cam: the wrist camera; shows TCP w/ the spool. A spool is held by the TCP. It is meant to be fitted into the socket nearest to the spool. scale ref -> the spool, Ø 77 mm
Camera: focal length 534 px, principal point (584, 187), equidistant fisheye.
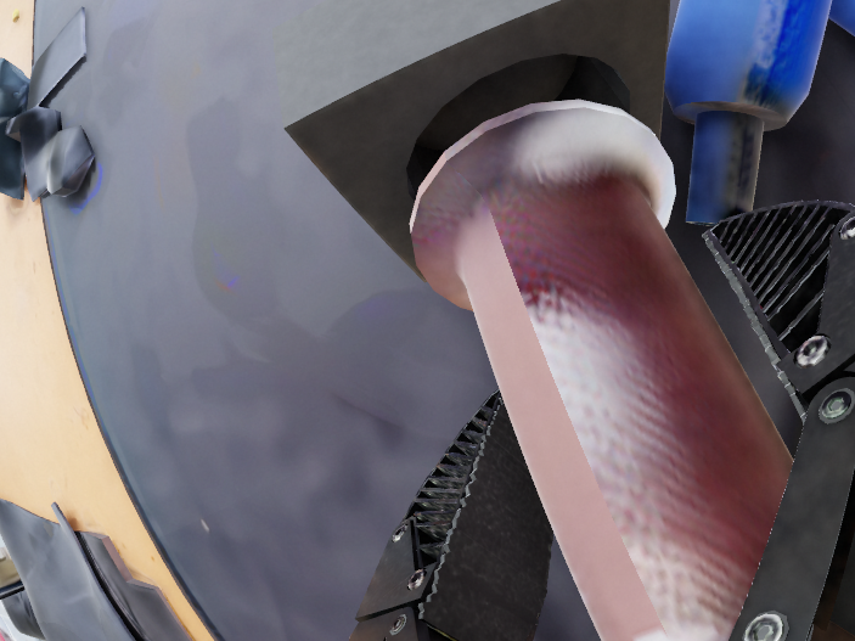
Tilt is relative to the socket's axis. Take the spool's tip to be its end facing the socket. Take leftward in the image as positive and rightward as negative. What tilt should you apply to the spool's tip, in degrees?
3°
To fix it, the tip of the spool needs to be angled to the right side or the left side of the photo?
It needs to be angled to the left side.
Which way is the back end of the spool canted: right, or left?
It's canted left.
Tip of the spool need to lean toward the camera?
Yes
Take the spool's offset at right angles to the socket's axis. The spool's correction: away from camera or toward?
Away from the camera.
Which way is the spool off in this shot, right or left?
It's off to the left.
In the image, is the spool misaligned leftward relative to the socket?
Yes
